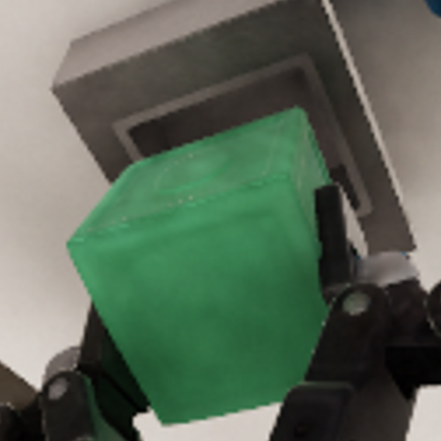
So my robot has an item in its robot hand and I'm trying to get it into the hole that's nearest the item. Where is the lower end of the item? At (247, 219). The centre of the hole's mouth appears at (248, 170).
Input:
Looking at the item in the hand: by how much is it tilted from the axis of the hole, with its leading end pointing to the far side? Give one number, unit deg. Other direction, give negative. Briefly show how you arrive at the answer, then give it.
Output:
Leading end at (247, 219)
50 mm back along its center line: (217, 308)
If it were straight, that would be at (248, 357)
The difference has a component of 40.3 px to the near side
At about 2.78 px/mm, that's 40.3 / 2.78 = 14.5 mm
Its back end leans asin(14.5 / 50) = 17° that way, so its leading end points to the far side
Final answer: 17

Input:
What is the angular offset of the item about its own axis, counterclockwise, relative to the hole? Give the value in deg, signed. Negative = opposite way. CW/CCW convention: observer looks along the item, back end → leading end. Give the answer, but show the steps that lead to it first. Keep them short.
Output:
Across its leading end, its midline runs from (164, 245) to (336, 191)
Matched to the hole, that would run from (164, 244) to (336, 192)
So it's rolled about 0°
Final answer: 0

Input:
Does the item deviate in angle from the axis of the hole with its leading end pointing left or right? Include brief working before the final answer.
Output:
Leading end at (247, 219)
50 mm back along its center line: (217, 308)
If it were straight, that would be at (248, 357)
The difference has a component of 29.9 px left
At about 4.39 px/mm, that's 29.9 / 4.39 = 6.8 mm
Its back end leans asin(6.8 / 50) = 8° that way, so its leading end points right
Final answer: Right

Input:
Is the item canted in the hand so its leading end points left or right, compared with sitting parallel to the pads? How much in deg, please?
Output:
0°

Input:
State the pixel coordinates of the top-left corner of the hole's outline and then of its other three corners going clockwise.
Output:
(124, 128), (301, 64), (362, 208), (204, 257)

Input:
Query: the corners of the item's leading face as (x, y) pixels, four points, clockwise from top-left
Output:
(127, 163), (302, 103), (366, 272), (199, 320)

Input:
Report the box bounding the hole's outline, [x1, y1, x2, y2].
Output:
[124, 64, 362, 257]

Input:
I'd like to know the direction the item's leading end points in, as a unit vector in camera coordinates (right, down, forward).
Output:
[0.09, -0.22, 0.97]

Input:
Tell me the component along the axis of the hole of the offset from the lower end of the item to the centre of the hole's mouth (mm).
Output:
22.1

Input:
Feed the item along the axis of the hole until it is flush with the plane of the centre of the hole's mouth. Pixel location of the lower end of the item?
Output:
(247, 173)

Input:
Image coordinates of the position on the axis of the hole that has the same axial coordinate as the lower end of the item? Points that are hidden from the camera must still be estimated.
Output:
(248, 217)
